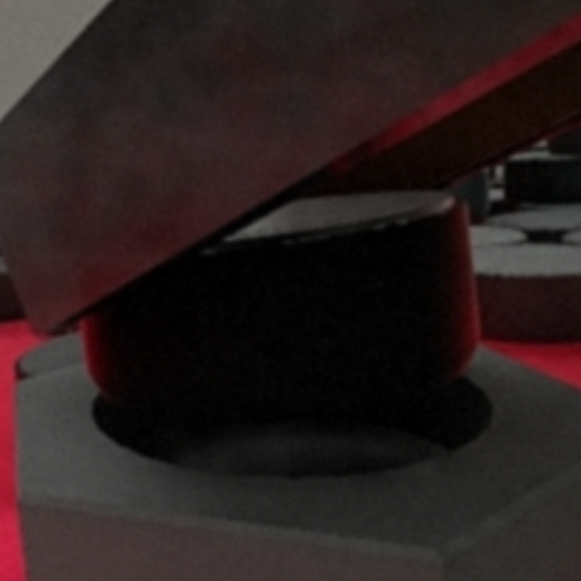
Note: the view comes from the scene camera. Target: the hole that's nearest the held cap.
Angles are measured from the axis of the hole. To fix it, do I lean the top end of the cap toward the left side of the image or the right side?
Right side
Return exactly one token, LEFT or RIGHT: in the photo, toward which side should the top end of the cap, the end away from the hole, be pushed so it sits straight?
RIGHT
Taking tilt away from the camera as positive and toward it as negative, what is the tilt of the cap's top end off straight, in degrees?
+2°
